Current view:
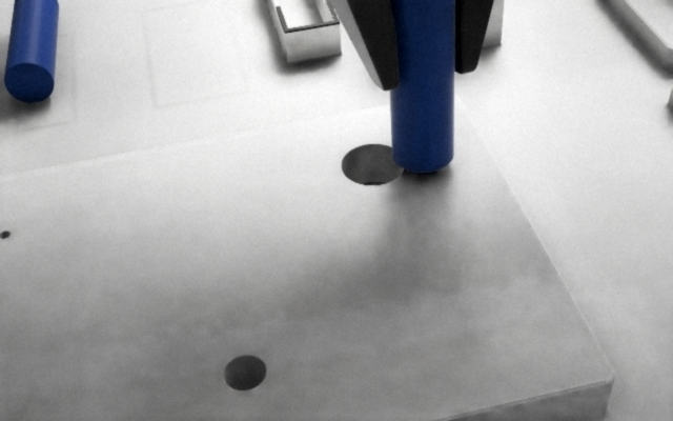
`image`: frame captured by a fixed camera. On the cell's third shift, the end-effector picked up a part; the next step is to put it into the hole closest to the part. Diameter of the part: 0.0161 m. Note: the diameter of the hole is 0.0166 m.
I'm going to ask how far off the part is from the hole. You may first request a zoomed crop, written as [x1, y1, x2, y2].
[320, 0, 590, 270]
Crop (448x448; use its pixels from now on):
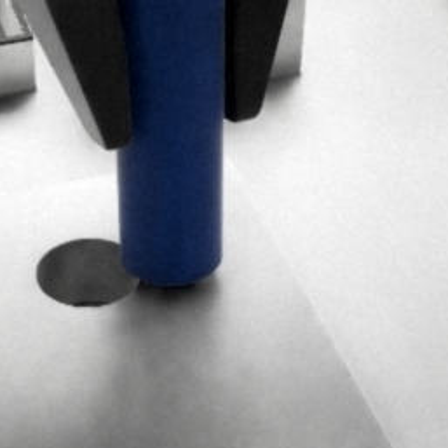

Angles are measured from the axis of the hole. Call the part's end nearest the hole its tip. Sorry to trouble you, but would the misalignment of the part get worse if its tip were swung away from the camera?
No

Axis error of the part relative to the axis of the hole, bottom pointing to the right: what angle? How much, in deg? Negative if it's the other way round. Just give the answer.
1
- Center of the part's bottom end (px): (171, 257)
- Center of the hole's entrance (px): (88, 271)
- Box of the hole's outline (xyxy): [36, 238, 140, 306]
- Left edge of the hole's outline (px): (35, 272)
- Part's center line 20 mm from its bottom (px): (169, 148)
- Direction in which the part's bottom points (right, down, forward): [0.08, 0.78, 0.63]
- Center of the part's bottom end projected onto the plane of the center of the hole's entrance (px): (171, 271)
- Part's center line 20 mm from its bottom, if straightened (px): (172, 154)
